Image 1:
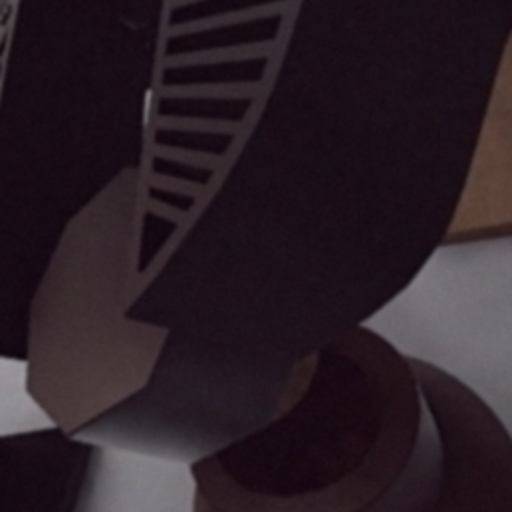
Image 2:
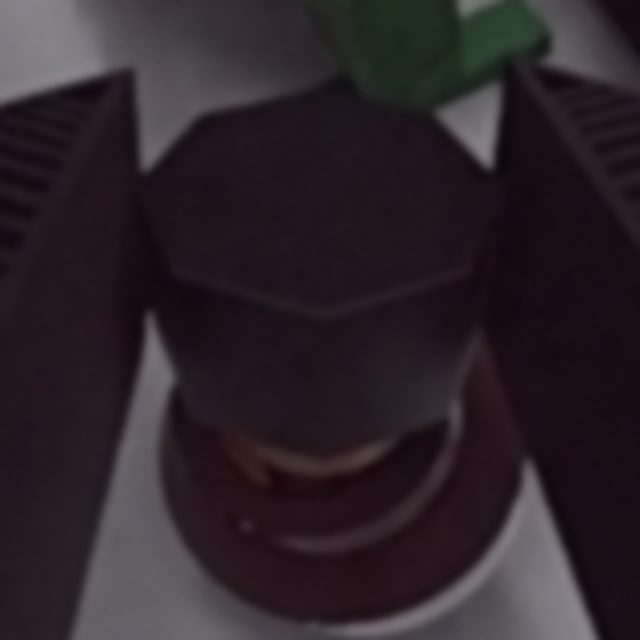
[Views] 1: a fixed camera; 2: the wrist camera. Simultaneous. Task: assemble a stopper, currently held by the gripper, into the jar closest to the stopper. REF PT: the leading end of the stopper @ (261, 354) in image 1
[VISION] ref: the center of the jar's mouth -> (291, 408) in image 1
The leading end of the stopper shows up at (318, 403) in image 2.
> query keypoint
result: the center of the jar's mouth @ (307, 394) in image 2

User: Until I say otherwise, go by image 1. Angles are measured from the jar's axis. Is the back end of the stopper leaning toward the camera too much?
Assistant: Yes
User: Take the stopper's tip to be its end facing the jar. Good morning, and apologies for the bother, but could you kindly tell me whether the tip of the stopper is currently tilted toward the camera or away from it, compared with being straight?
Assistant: Away
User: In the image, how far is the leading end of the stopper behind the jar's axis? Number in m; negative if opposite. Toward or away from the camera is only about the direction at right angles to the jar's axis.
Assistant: 0.0044
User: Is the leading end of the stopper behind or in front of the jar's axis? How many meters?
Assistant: 0.0044 m behind
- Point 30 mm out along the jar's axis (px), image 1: (195, 260)
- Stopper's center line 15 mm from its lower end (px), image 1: (186, 323)
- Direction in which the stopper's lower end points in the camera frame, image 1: [0.74, 0.39, 0.55]
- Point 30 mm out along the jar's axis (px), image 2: (238, 288)
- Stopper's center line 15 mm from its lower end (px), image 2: (318, 301)
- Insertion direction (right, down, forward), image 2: [0.15, 0.50, 0.85]
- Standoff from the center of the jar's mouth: 0.0075 m
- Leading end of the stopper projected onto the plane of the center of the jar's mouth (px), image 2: (331, 422)
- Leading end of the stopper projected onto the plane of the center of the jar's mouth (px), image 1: (281, 385)
